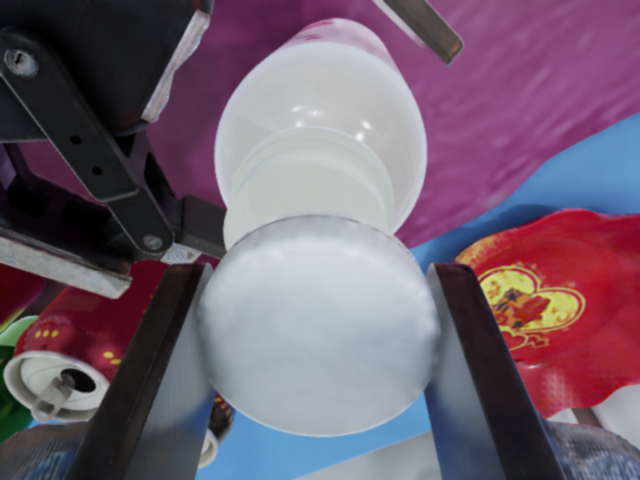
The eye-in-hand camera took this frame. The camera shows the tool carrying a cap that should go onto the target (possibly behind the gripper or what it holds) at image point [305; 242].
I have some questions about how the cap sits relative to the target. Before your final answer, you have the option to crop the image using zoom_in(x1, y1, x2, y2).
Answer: zoom_in(150, 90, 540, 480)
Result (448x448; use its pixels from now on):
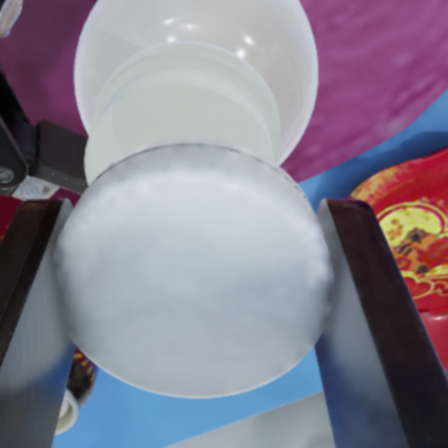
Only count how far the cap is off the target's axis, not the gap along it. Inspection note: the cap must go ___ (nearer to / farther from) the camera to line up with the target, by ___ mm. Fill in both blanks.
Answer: Nearer to, 4.2 mm
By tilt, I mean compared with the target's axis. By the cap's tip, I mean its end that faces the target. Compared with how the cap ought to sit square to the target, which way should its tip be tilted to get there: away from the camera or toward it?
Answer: Toward it
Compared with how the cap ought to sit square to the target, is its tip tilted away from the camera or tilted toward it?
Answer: Away from the camera
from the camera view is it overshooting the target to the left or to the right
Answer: to the right
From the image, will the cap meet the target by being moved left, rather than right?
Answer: Yes
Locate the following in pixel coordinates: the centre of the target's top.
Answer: (179, 175)
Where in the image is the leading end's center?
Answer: (194, 252)
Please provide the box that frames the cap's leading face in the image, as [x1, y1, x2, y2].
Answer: [73, 136, 320, 345]
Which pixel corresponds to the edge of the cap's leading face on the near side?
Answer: (209, 137)
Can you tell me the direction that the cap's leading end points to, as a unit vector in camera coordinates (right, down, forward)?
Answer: [0.05, -0.41, 0.91]
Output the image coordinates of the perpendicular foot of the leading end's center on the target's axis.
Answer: (170, 229)
